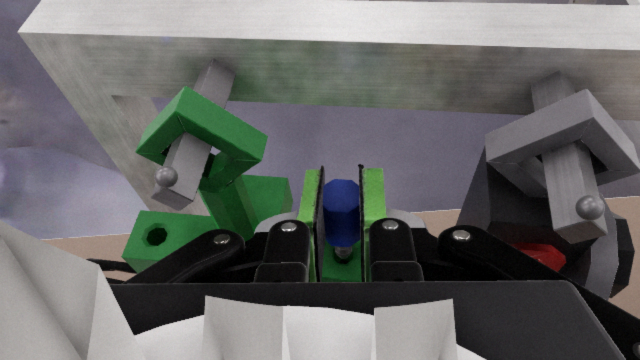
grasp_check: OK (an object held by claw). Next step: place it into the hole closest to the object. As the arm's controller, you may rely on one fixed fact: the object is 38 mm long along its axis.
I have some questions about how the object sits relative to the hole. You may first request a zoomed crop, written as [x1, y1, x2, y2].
[290, 200, 390, 300]
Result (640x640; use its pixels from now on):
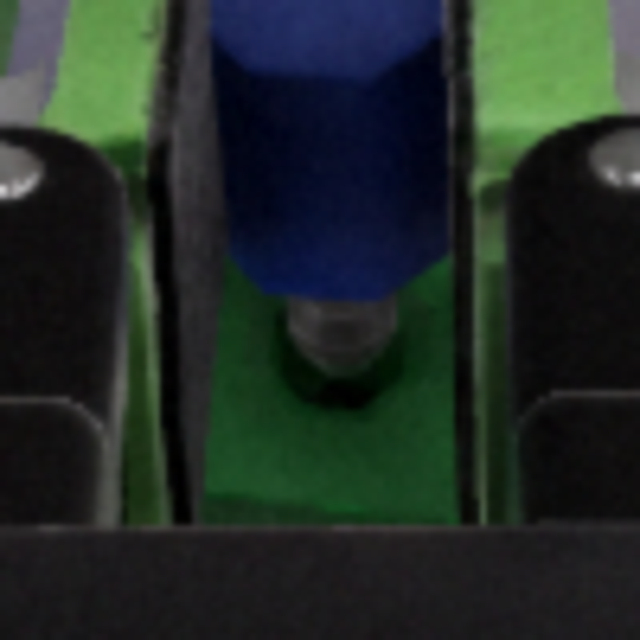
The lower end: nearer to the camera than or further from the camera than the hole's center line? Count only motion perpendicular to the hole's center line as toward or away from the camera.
nearer
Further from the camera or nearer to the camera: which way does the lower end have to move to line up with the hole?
further
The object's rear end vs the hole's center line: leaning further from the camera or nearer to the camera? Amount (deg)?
9 degrees further
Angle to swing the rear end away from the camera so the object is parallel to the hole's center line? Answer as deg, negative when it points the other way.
-9
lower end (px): [343, 355]
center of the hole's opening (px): [338, 335]
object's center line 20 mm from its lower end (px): [334, 165]
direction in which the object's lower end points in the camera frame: [0.06, 0.68, 0.73]
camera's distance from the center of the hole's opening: 19.8 cm
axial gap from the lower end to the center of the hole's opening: 0.3 cm
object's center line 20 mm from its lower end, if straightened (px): [332, 209]
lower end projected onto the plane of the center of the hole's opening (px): [344, 374]
